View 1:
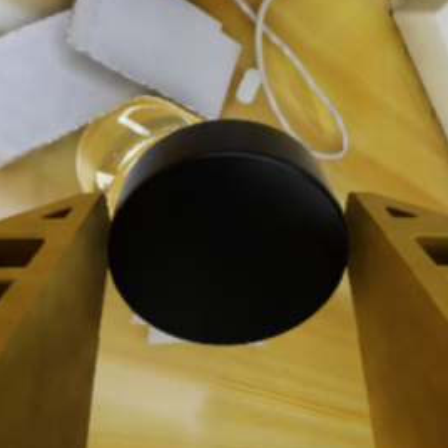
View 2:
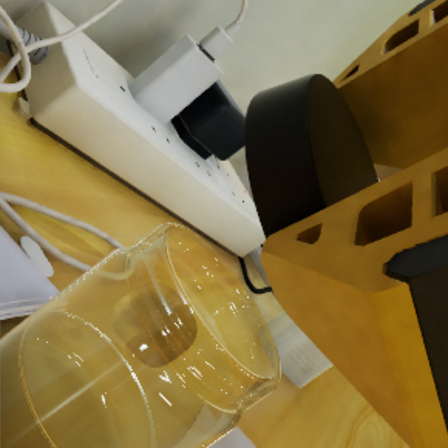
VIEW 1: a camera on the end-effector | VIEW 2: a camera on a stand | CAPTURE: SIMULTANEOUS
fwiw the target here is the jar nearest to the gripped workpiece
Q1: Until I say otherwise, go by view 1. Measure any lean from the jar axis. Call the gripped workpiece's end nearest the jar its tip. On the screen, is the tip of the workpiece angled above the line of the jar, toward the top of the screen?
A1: Yes
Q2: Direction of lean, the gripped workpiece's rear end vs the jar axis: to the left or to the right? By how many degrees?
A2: 21° left
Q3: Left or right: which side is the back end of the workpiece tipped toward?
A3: Left
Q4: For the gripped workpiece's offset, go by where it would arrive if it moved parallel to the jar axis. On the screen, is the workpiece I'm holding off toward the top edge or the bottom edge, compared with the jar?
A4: top
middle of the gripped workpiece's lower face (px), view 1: (225, 215)
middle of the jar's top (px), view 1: (185, 207)
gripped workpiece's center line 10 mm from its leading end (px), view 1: (227, 247)
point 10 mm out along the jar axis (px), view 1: (198, 222)
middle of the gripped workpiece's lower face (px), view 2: (294, 199)
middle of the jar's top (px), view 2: (223, 298)
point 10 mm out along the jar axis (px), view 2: (257, 274)
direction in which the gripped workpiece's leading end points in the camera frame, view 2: [-0.85, 0.27, 0.45]
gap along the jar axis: 27.7 mm
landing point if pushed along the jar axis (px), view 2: (197, 272)
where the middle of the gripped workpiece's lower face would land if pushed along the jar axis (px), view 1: (183, 176)
